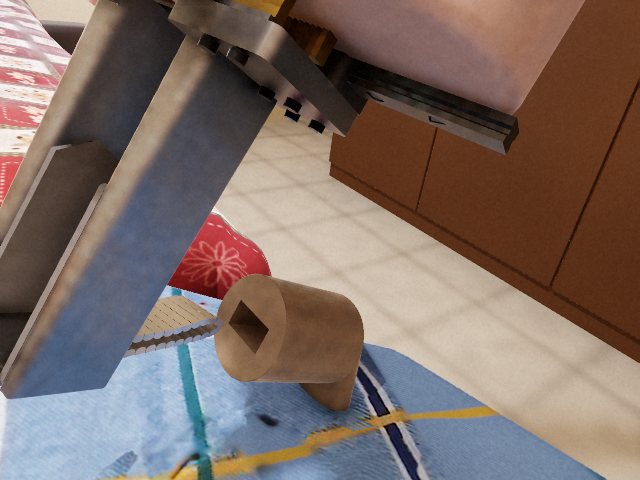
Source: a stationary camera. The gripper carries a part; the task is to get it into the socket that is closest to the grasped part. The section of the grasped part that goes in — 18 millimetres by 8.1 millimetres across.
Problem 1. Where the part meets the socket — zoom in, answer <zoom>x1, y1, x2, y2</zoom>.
<zoom>120, 210, 350, 440</zoom>
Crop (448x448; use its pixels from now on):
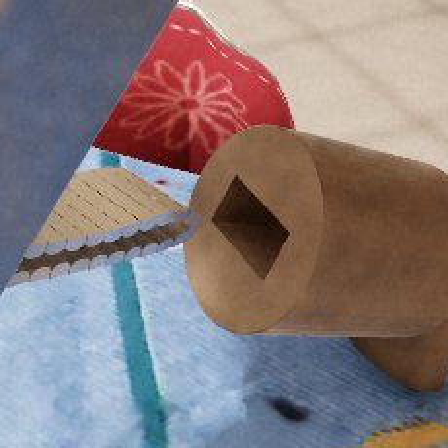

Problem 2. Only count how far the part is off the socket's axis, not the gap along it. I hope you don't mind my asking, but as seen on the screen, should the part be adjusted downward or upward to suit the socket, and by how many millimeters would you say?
Downward, 2.2 mm

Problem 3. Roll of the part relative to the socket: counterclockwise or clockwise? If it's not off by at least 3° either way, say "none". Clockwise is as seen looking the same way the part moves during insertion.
Counterclockwise

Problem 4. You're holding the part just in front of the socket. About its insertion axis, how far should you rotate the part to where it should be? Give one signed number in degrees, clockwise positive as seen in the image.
+7°

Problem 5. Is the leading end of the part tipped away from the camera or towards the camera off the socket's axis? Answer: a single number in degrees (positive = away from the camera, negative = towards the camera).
+9

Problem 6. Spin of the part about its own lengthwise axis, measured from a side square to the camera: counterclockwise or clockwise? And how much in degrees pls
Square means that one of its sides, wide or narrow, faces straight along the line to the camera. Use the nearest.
Clockwise, 33°

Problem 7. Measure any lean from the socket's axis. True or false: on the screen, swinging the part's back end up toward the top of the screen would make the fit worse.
False

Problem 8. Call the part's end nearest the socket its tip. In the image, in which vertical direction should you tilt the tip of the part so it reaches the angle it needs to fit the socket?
Down
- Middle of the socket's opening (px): (249, 226)
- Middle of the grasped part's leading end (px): (166, 203)
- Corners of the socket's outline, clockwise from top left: (235, 174), (290, 233), (263, 281), (210, 220)
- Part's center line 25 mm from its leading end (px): (54, 222)
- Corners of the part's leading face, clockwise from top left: (137, 170), (204, 213), (197, 236), (130, 192)
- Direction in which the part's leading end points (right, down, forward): [0.52, 0.01, 0.86]
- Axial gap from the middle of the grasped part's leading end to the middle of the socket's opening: 21.2 mm
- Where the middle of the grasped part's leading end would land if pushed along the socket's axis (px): (252, 215)
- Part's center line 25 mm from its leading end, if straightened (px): (42, 185)
